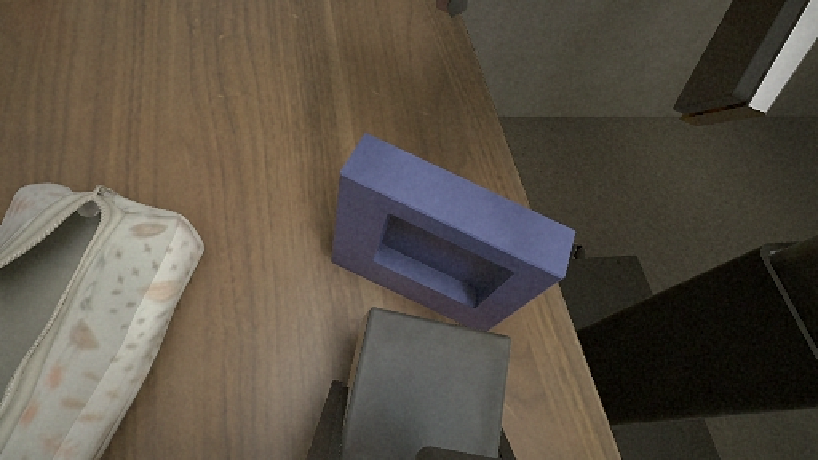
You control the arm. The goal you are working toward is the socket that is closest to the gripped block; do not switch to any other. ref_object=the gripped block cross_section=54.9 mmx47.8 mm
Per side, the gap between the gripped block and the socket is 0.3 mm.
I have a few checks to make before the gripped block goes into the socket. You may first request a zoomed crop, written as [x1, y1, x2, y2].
[220, 30, 650, 460]
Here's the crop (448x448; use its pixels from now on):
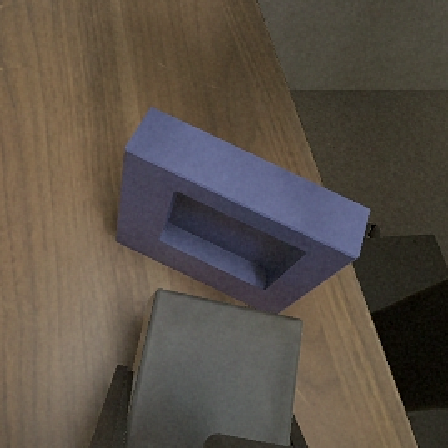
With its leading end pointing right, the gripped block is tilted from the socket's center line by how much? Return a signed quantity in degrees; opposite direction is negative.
-12.0
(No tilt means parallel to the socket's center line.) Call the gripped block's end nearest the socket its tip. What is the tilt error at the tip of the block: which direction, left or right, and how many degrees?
Left, 12.0°
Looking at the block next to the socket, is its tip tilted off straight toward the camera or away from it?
Its tip is tilted off toward the camera.
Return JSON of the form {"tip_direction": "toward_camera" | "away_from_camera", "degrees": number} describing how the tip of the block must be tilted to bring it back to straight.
{"tip_direction": "away_from_camera", "degrees": 13.9}
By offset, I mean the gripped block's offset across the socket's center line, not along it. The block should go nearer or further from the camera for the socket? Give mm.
Nearer, 4.4 mm.
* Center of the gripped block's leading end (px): x=218, y=307
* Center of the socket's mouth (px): x=224, y=245
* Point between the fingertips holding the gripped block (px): x=196, y=407
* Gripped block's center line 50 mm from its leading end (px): x=194, y=441
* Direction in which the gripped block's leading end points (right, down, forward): [0.19, -0.94, 0.29]
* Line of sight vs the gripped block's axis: 84.7°
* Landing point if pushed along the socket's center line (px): x=238, y=256
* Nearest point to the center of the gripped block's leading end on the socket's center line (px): x=203, y=296
